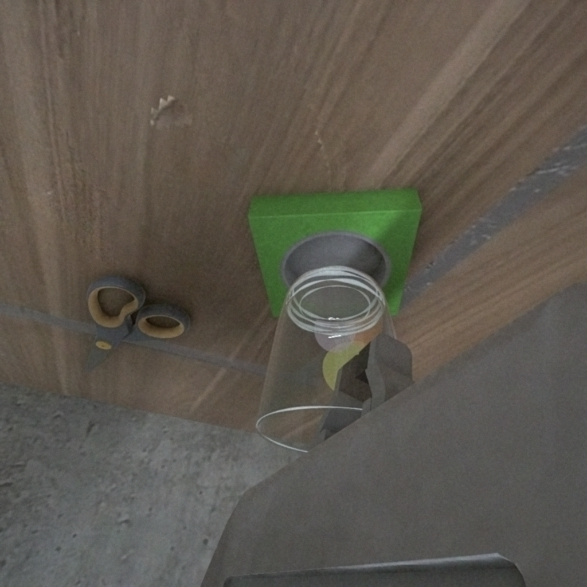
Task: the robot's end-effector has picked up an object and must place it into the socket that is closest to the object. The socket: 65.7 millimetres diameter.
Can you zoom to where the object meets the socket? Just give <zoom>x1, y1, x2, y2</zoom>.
<zoom>180, 200, 470, 490</zoom>
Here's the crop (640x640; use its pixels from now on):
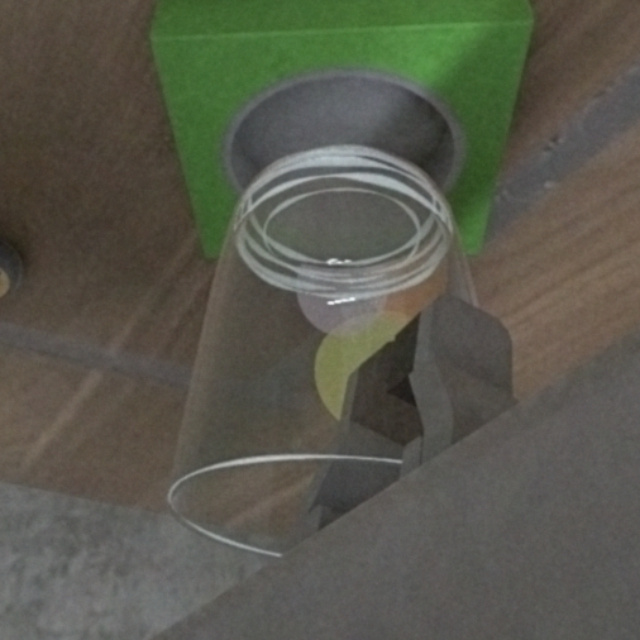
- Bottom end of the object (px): (341, 206)
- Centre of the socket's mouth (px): (341, 161)
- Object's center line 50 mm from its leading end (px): (341, 358)
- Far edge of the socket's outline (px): (342, 228)
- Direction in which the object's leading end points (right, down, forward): [0.08, -0.78, 0.62]
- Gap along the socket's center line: 10.1 mm
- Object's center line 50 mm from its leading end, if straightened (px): (344, 358)
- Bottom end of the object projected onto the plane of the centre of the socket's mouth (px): (340, 180)
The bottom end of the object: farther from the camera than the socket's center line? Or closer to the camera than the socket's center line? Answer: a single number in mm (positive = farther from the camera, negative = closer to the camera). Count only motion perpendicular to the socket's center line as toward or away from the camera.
8.7
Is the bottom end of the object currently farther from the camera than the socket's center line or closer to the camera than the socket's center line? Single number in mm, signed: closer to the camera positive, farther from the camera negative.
-8.7
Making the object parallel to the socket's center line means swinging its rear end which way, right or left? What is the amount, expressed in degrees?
Right, 1°
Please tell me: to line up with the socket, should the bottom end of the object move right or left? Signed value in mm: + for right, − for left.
0.3
